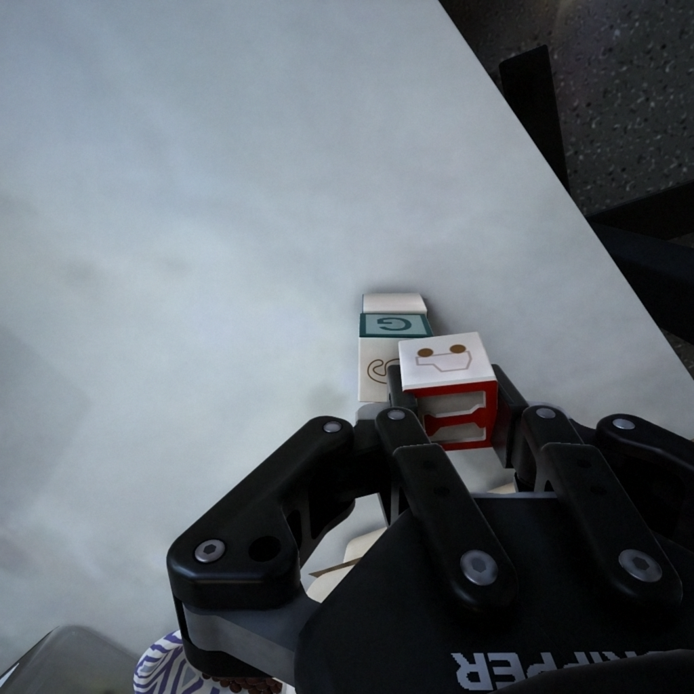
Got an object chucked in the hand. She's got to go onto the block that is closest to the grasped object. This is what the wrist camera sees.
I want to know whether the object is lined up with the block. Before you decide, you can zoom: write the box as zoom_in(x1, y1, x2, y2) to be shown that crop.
zoom_in(290, 180, 620, 510)
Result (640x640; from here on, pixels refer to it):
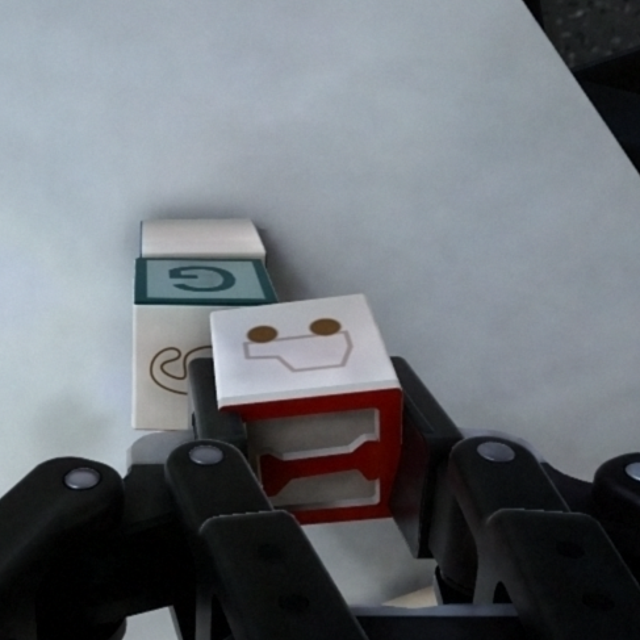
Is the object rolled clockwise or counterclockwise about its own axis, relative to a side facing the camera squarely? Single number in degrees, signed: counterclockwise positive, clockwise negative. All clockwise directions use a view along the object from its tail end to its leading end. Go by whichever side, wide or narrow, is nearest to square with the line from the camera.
-6
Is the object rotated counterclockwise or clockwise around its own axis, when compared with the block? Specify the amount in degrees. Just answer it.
9° counterclockwise
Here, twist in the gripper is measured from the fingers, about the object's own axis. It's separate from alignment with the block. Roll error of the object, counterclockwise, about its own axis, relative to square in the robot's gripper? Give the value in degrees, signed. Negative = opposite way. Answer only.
9
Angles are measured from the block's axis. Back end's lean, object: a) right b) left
b
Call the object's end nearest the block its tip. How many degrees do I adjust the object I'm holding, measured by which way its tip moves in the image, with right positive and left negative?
-4°
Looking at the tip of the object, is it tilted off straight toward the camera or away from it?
Toward
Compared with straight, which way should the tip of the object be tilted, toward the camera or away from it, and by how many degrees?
Away from the camera, 10°
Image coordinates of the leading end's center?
x=291, y=362
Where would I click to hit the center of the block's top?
x=204, y=370
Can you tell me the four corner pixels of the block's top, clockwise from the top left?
x=132, y=301, x=282, y=303, x=271, y=434, x=131, y=432
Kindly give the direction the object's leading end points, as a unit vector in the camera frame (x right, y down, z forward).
[0.05, -0.55, 0.83]
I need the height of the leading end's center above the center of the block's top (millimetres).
4
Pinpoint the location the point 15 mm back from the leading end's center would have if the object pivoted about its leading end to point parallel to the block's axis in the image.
x=303, y=396
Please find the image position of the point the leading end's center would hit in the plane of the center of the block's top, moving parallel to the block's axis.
x=288, y=354
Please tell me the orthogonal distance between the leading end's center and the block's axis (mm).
18
